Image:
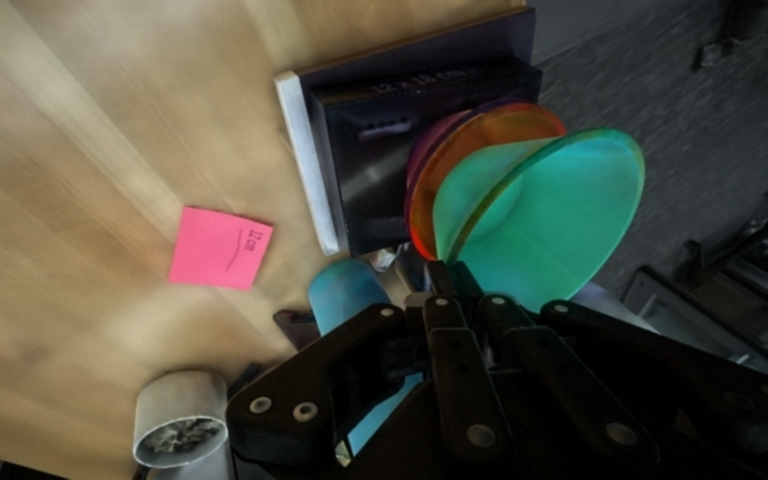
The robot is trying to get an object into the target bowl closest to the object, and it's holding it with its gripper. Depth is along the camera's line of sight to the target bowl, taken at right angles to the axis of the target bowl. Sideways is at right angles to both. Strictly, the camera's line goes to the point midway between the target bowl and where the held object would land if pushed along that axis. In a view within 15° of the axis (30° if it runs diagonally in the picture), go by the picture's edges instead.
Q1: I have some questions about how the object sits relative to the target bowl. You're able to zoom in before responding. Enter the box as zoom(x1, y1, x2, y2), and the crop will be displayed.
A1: zoom(240, 0, 680, 440)
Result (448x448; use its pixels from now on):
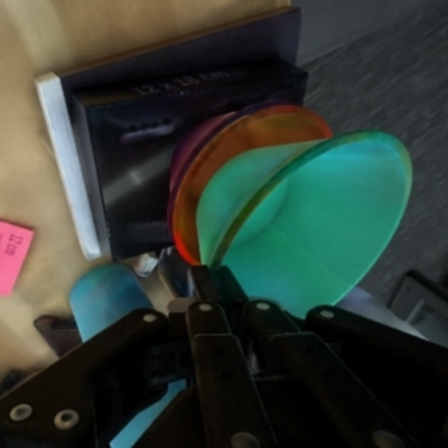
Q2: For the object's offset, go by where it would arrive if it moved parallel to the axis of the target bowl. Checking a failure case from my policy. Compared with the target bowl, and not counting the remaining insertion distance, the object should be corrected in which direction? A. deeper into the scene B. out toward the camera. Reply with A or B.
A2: A
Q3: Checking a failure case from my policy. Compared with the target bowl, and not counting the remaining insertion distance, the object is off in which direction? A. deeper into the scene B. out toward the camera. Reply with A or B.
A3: B
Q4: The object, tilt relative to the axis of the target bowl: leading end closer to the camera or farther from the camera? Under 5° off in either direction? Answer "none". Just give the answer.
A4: none
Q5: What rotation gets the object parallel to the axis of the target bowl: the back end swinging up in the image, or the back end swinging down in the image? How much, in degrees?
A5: 3° down
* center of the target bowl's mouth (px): (257, 200)
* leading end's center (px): (241, 199)
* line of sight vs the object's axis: 49°
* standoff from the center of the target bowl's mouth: 13 mm
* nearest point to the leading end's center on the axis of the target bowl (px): (269, 210)
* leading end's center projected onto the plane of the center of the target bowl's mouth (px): (230, 189)
